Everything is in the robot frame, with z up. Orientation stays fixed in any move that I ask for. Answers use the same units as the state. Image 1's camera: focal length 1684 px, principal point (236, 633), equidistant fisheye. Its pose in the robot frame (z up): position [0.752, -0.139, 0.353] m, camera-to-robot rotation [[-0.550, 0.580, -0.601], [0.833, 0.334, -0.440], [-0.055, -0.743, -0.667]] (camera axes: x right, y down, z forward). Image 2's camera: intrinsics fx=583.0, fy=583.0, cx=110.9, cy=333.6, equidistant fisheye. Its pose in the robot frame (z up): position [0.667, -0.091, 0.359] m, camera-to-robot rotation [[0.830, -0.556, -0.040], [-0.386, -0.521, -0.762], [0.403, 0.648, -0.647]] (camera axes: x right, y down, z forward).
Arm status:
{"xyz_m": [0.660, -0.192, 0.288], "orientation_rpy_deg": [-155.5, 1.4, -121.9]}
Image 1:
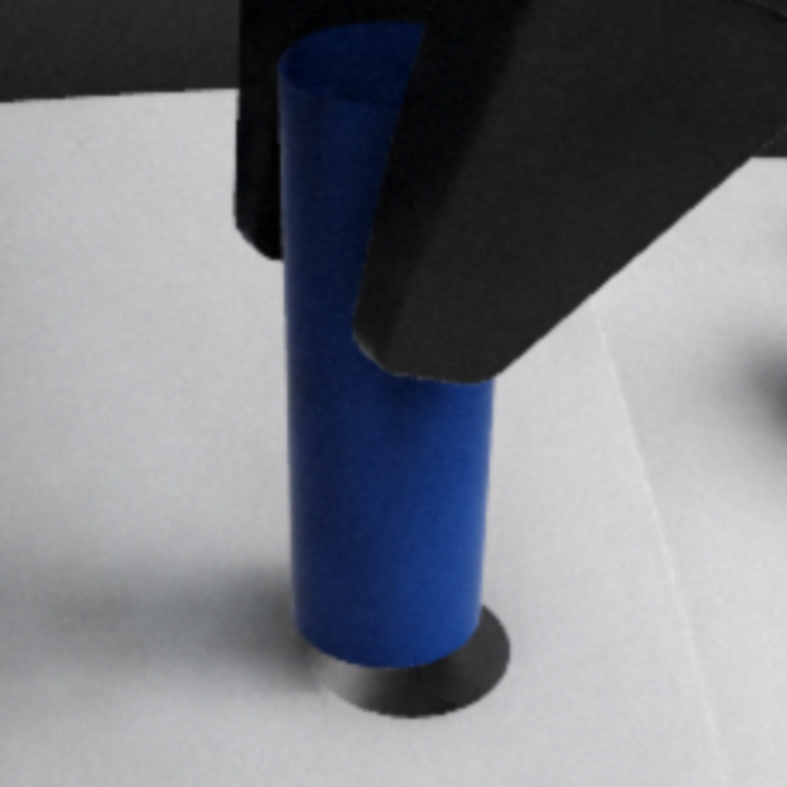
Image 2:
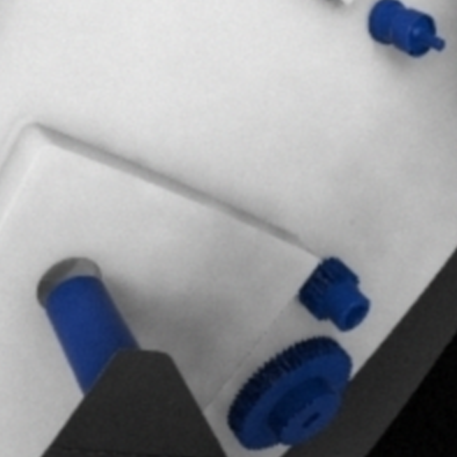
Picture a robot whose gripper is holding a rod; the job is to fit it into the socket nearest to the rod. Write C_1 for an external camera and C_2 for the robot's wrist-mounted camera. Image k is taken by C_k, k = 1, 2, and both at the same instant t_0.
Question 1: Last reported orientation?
[-155.5, 1.4, -121.9]
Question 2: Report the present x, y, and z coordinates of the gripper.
[0.660, -0.192, 0.288]
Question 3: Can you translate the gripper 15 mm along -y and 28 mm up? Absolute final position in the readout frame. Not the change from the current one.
[0.660, -0.207, 0.316]
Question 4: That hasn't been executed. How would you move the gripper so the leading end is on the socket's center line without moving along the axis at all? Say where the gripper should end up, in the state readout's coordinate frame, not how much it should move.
[0.661, -0.189, 0.288]
